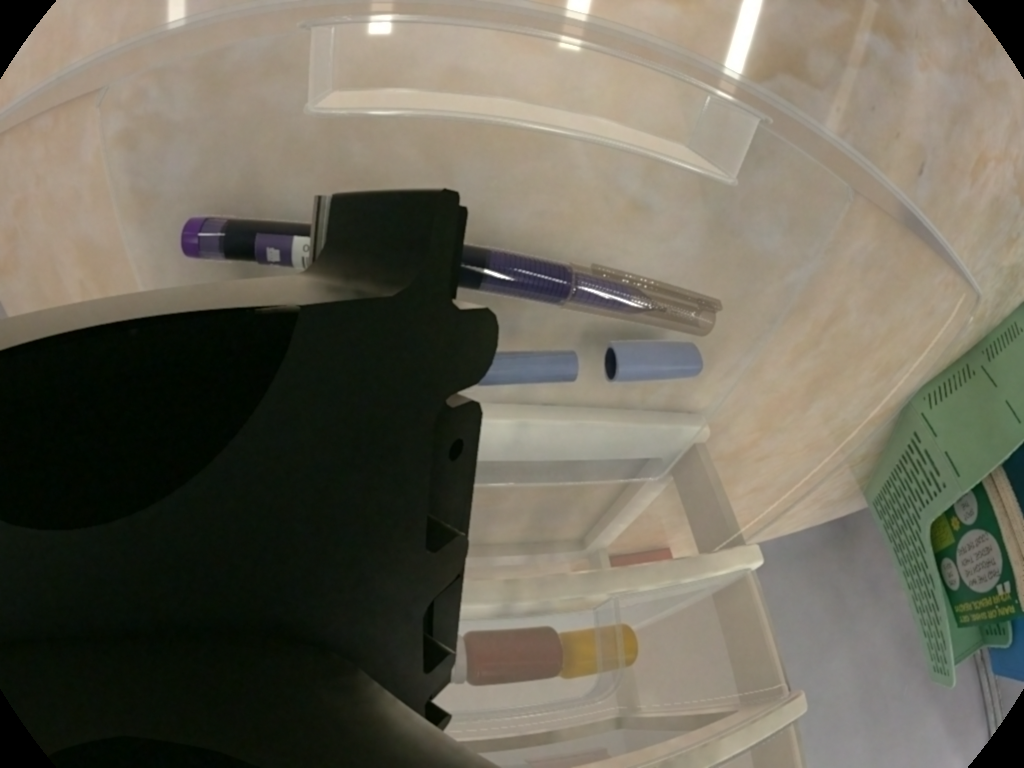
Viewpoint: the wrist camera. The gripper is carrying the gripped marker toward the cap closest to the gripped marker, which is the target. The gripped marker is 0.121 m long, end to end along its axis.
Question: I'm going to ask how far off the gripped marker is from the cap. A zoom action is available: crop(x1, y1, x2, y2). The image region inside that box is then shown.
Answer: crop(470, 270, 690, 490)
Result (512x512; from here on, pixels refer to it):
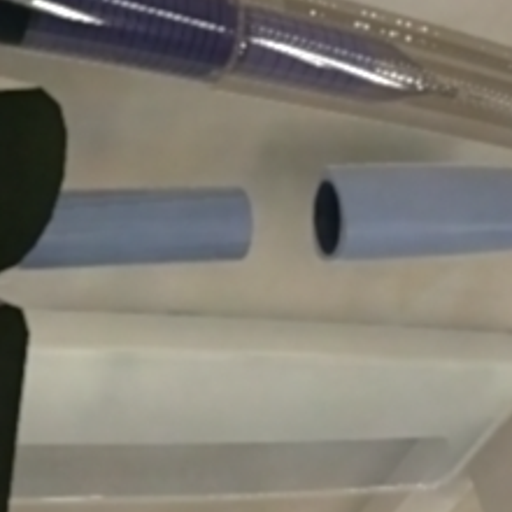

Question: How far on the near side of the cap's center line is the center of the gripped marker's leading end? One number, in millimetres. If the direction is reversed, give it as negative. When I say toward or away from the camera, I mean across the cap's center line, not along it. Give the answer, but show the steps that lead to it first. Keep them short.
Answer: Leading end at (237, 223), cap at (327, 218)
Gap along the axis ≈ 13.5 mm
Pushed straight in, it lands at (340, 219)
Its miss has a component of 13.8 px to the near side
Scale that way ≈ 2.84 px/mm
Offset = 13.8 / 2.84 = 4.9 mm
Answer: +4.9

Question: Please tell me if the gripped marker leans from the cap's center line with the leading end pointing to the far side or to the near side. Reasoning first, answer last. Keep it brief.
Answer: If it were straight, the gripped marker would be seen about 74° from end-on
It's seen about 67° from end-on
Its rear end leans 74 - 67 = 7° to the near side, so its leading end points to the far side
Answer: far side

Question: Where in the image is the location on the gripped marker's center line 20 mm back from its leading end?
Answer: (77, 228)

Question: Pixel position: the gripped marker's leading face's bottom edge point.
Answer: (239, 260)

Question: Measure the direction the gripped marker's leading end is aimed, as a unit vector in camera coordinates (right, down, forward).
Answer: [0.97, -0.04, 0.25]

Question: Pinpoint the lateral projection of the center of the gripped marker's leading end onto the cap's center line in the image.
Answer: (227, 221)

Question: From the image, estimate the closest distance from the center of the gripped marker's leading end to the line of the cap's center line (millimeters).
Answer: 4.8 mm
